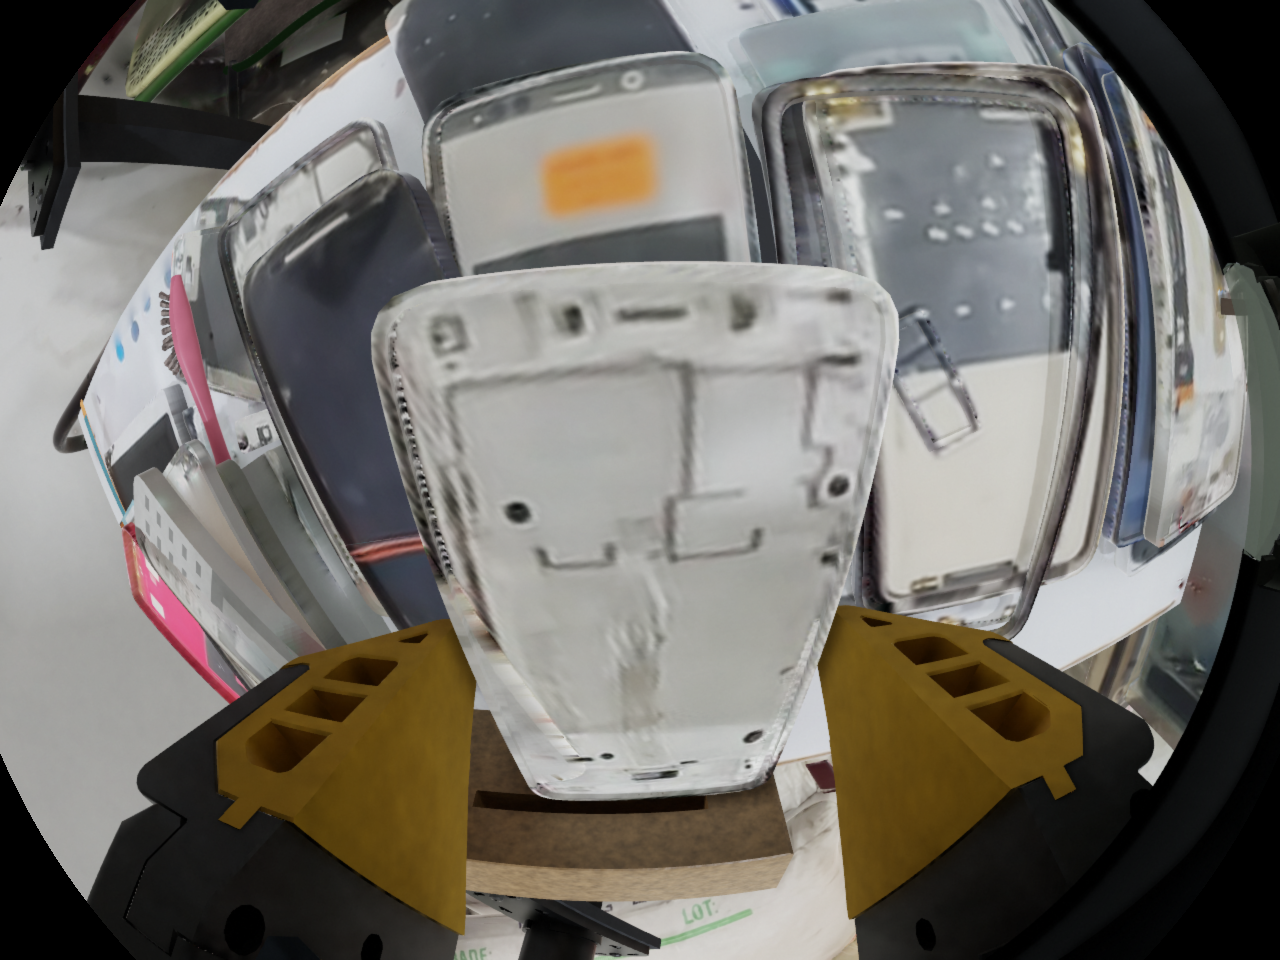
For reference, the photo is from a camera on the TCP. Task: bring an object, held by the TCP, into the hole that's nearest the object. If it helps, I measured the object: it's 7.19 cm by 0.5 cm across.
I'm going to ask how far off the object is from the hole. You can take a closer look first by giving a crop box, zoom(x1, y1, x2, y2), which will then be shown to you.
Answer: zoom(310, 190, 1080, 960)
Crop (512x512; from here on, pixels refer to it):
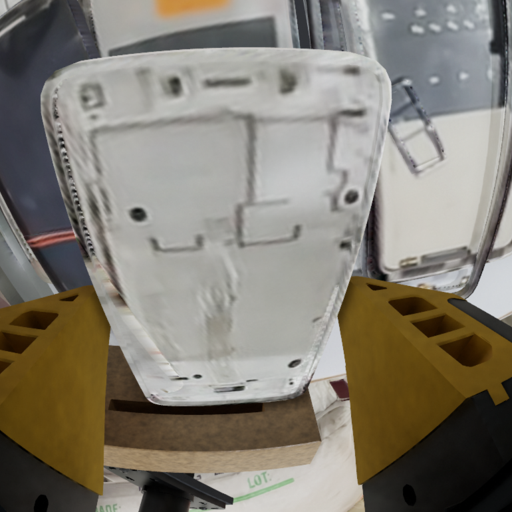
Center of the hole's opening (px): (184, 408)
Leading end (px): (226, 400)
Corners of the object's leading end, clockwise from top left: (159, 396), (293, 389), (295, 398), (158, 405)
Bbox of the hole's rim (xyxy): [107, 399, 265, 411]
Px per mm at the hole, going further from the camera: 1.7
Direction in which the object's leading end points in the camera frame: [0.03, 0.86, 0.51]
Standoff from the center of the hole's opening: 1 mm
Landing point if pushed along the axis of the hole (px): (226, 401)
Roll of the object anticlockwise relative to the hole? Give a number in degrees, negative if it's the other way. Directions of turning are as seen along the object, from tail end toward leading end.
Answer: 0.7
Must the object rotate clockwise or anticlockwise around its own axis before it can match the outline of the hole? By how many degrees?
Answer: 0.7° clockwise
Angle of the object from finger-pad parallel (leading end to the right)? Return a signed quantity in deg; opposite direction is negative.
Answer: 0.2
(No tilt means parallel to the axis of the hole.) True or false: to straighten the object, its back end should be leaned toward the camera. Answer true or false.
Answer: false
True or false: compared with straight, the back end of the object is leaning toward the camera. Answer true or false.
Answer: true
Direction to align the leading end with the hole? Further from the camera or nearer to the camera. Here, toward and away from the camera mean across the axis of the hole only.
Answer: Nearer
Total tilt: 8.8°
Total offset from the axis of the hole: 20 mm
